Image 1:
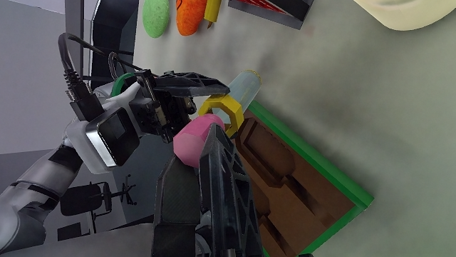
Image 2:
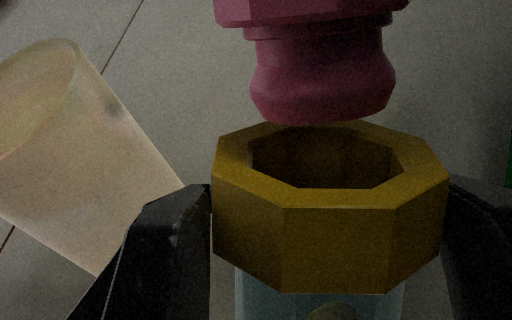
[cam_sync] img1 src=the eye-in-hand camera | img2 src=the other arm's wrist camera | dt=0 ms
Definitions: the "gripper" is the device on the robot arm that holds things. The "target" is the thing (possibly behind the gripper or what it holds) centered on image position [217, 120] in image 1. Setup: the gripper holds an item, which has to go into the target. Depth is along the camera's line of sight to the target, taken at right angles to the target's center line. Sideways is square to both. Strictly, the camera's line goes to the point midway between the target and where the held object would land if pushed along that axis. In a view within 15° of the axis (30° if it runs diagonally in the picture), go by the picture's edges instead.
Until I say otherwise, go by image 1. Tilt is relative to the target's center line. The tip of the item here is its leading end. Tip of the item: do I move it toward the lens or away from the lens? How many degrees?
Toward the lens, 10.9°
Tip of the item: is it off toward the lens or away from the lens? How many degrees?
Away from the lens, 10.9°
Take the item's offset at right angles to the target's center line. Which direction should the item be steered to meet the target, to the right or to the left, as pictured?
It should be steered to the right.
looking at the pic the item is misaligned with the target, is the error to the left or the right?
to the left
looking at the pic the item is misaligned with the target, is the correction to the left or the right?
to the right
